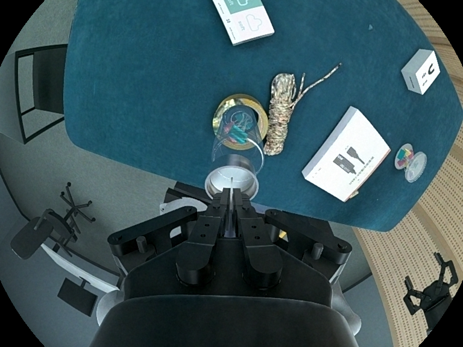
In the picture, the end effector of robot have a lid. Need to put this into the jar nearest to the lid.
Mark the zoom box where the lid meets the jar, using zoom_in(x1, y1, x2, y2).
zoom_in(170, 110, 290, 230)
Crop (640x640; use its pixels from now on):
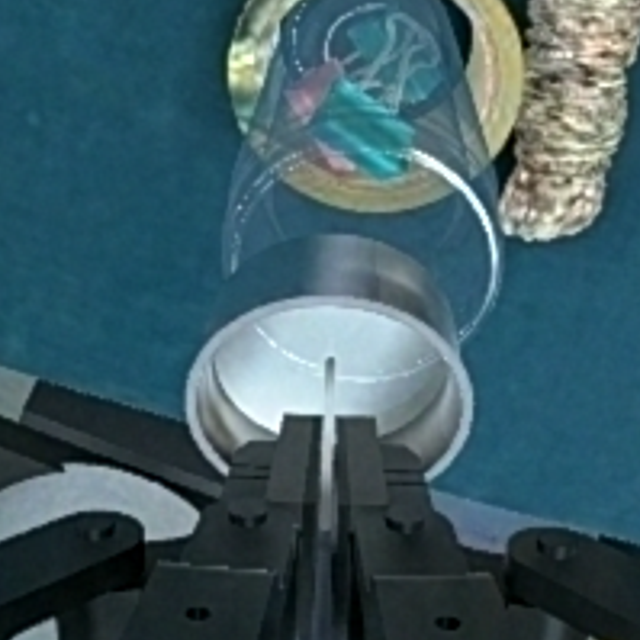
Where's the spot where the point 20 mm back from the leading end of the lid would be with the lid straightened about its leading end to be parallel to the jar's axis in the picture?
[326, 400]
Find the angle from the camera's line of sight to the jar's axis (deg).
29
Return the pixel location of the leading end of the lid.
[331, 337]
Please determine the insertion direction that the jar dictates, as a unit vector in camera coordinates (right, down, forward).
[0.04, -0.55, 0.83]
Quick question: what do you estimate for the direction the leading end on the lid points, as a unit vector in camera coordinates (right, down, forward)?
[0.02, -0.62, 0.78]
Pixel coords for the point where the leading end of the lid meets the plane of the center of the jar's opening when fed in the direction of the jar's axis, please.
[336, 271]
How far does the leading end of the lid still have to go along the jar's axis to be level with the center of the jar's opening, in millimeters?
25.9 mm
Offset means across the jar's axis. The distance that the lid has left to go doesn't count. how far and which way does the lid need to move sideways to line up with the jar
5.6 mm right
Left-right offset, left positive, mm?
5.6 mm
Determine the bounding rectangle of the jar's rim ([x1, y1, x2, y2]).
[237, 153, 487, 373]
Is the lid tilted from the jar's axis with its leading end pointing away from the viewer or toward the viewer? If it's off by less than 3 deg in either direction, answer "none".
Toward
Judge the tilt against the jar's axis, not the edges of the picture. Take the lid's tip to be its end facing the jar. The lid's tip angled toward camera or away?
toward
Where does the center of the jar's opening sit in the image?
[362, 271]
